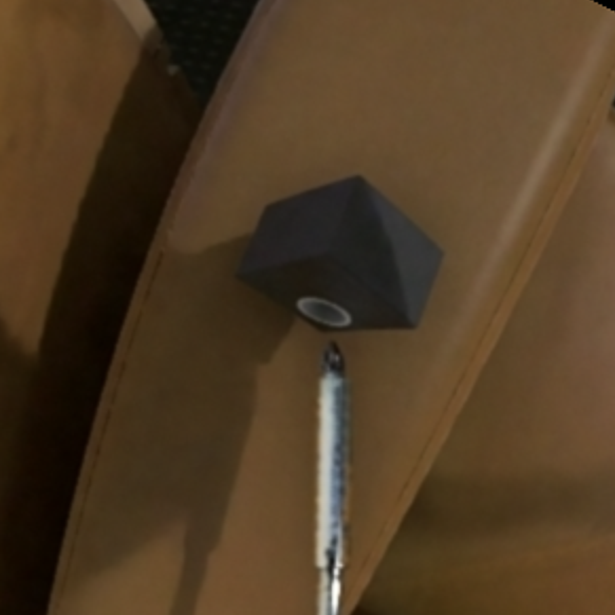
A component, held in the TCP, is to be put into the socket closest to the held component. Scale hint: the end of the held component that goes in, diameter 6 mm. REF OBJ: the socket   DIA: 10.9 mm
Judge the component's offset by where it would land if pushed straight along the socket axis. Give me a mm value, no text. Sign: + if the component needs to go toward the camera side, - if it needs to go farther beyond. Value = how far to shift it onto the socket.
6.4
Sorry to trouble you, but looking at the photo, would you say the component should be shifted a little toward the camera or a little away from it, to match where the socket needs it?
toward
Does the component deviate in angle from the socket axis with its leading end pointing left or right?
Left
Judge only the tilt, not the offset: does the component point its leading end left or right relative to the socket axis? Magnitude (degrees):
Left, 19°
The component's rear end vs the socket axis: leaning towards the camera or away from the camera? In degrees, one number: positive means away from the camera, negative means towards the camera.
-2
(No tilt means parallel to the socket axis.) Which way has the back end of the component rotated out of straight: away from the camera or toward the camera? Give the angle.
Toward the camera, 2°
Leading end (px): (332, 341)
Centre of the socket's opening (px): (324, 312)
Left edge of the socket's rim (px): (301, 304)
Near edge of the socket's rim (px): (327, 303)
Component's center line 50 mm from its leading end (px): (332, 535)
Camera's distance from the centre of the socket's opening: 15.3 cm
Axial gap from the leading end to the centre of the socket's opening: 4.1 mm
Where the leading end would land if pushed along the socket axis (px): (337, 327)
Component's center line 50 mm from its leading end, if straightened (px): (262, 521)
